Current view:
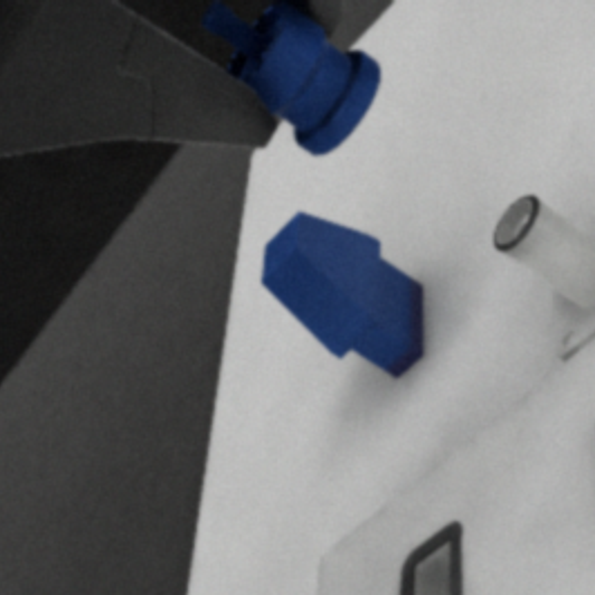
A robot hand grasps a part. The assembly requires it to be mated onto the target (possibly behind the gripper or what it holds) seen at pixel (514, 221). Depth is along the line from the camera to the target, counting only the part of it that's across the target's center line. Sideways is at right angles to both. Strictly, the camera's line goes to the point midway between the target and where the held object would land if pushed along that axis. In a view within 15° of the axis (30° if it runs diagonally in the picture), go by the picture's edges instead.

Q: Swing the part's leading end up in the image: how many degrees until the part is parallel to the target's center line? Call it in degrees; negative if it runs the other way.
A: 0
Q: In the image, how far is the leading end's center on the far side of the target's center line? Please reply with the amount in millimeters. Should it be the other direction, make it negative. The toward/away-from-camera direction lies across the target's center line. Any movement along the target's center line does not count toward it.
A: +7.6
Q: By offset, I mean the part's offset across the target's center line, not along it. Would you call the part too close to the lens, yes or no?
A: No
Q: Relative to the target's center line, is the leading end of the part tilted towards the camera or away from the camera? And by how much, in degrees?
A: Away, 1°
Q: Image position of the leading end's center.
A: x=347, y=110
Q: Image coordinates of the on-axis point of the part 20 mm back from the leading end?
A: x=222, y=21
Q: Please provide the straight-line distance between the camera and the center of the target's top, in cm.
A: 22.2 cm
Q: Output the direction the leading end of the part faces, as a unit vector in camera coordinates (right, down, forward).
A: [0.79, 0.47, 0.40]
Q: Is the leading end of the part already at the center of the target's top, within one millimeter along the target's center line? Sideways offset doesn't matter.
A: No
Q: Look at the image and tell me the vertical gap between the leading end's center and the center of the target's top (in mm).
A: 25.0 mm
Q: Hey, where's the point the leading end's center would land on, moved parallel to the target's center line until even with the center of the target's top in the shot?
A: x=491, y=211
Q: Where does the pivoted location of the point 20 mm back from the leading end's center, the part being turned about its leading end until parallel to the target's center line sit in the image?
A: x=221, y=22
